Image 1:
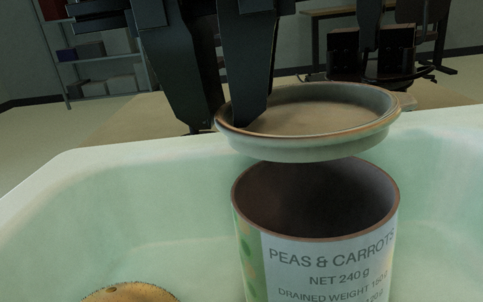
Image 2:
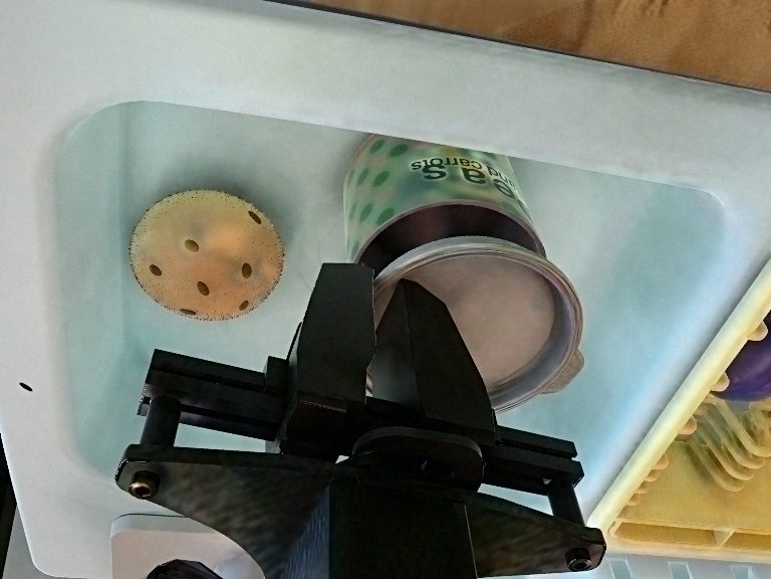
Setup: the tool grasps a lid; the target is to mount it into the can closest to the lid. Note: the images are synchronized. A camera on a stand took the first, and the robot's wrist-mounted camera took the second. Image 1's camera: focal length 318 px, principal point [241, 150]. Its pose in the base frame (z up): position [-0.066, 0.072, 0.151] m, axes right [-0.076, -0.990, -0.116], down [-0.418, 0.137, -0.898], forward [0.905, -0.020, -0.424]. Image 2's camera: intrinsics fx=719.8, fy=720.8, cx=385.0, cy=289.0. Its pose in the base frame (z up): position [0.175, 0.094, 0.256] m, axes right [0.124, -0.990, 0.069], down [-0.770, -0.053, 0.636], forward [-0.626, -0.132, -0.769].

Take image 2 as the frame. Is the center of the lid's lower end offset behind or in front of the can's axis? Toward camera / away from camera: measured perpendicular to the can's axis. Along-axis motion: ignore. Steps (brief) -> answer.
Image 2: leading end at [460, 320], can at [448, 285]
Image 1: leading end at [303, 127], can at [310, 185]
Let g be the gap along the axis, d the offset away from image 2's camera, and s the offset to the right in image 2
s ≈ 1.4 mm
In image 2 it looks 10.5 mm out along the axis: 0.65 g + 0.76 d = 10.5
In image 1 it looks 21.7 mm out along the axis: 0.85 g - 0.44 d + 0.3 s = 21.7
Solving: g = 22.3 mm, d = -5.3 mm
=> In front

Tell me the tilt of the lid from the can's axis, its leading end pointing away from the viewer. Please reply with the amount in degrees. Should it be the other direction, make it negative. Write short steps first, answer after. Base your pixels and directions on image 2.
If it were straight, the lid would be seen about 43° from end-on
It's seen about 42° from end-on
Its rear end leans 43 - 42 = 1° toward the viewer, so its leading end points away from the viewer
=> 1

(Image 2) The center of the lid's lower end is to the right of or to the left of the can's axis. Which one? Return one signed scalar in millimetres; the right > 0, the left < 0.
1.4

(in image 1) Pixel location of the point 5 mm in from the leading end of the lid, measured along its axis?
[303, 114]

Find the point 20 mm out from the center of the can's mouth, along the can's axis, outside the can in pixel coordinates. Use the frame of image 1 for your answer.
[309, 138]

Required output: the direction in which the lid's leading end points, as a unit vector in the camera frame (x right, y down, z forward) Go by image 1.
[0.13, 0.90, 0.41]

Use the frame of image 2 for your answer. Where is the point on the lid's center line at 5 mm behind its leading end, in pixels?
[463, 332]

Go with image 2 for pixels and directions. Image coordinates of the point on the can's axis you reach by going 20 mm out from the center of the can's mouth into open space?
[457, 328]

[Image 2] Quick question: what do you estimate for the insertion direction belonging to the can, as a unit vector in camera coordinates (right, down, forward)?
[-0.07, -0.64, 0.77]

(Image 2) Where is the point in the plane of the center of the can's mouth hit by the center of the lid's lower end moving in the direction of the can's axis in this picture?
[449, 271]

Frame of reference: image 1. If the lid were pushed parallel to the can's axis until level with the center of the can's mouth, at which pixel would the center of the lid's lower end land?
[305, 178]
